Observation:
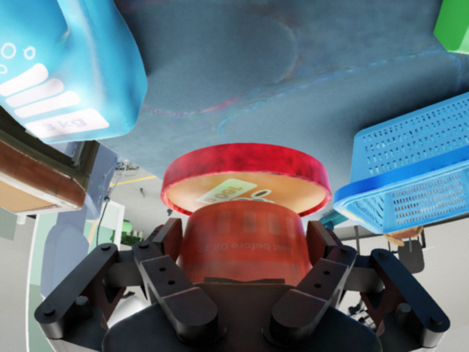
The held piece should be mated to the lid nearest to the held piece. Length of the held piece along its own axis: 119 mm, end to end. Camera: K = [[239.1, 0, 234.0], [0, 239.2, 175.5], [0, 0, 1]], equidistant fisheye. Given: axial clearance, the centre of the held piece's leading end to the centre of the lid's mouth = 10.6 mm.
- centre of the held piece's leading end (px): (244, 226)
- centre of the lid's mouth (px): (246, 206)
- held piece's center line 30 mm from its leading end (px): (244, 266)
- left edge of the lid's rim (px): (167, 205)
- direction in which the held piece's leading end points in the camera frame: [0.03, -0.82, 0.57]
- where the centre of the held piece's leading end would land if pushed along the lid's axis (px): (244, 212)
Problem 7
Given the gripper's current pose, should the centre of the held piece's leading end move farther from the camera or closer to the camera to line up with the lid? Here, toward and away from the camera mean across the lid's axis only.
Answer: closer
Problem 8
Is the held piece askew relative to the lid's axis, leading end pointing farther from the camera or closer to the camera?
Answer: farther
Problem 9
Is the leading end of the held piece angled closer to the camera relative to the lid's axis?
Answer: no
